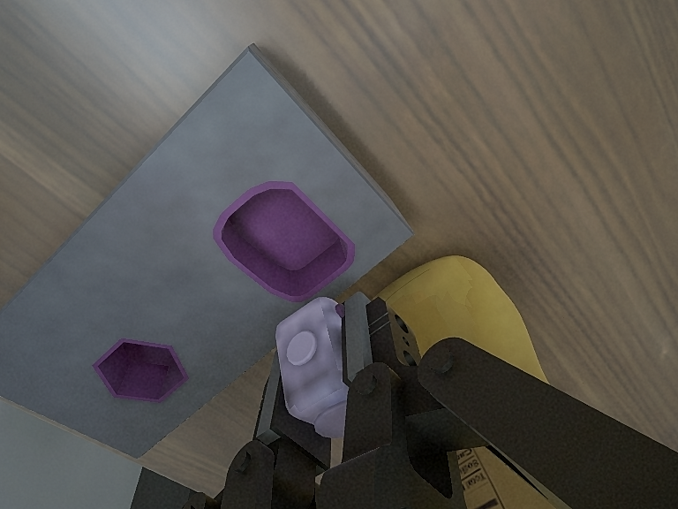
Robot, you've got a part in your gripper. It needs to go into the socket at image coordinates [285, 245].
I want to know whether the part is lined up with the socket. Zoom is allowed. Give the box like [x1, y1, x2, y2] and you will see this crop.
[160, 130, 530, 500]
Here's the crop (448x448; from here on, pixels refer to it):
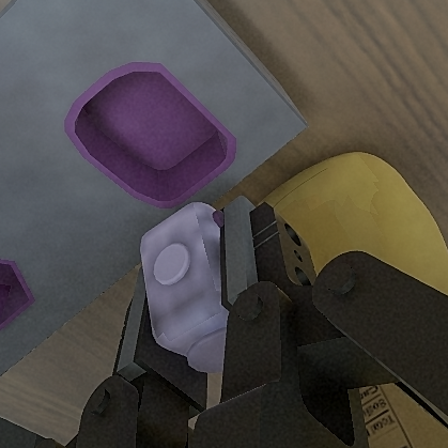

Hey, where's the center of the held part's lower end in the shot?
[202, 236]

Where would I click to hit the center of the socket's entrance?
[152, 139]

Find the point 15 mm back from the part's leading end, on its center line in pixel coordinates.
[213, 282]

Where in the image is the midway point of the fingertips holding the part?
[213, 267]

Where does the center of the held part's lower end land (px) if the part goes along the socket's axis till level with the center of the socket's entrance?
[196, 208]

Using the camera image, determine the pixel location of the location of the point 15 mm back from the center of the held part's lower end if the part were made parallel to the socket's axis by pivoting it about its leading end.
[208, 273]

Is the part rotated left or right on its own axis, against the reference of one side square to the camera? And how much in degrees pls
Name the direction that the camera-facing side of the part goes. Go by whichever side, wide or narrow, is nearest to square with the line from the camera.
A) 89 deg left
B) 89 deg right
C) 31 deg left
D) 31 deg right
C

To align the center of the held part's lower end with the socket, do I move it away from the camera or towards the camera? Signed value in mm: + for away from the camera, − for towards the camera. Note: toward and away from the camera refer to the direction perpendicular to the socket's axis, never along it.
-24.9

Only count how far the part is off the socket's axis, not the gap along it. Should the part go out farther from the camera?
No

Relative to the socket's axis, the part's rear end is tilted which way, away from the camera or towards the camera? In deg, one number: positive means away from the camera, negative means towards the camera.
13

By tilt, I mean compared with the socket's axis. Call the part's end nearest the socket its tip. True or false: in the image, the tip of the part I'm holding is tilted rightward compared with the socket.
False

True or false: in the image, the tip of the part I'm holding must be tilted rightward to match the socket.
True
